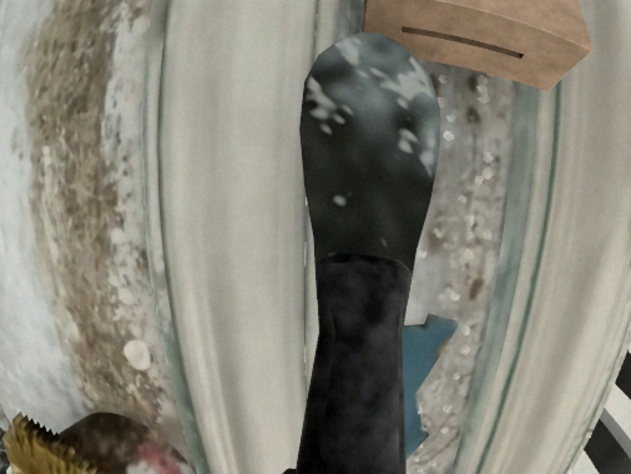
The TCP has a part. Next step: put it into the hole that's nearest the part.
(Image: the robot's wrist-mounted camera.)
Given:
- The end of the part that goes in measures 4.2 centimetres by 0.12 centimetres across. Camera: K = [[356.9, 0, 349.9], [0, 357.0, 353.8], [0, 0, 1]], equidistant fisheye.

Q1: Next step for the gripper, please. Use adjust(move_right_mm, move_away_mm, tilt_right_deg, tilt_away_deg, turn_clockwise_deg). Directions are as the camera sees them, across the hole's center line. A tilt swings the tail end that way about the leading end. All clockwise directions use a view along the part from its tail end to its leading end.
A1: adjust(28.9, 6.1, 0, 3, -11)
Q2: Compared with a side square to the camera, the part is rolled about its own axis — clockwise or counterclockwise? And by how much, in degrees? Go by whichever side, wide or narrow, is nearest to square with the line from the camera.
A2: 15° clockwise
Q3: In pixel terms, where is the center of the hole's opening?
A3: (464, 40)
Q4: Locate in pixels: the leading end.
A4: (378, 33)
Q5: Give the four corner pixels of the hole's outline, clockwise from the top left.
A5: (402, 26), (524, 54), (520, 59), (400, 32)
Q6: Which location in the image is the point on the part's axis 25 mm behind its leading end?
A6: (375, 86)
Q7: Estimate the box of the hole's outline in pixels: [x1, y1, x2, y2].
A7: [400, 26, 524, 59]
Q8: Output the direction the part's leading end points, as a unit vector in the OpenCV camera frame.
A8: [0.07, -0.99, -0.09]
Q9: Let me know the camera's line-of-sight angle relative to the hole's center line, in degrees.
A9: 47
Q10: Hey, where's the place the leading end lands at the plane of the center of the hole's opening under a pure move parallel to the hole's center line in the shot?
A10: (378, 26)
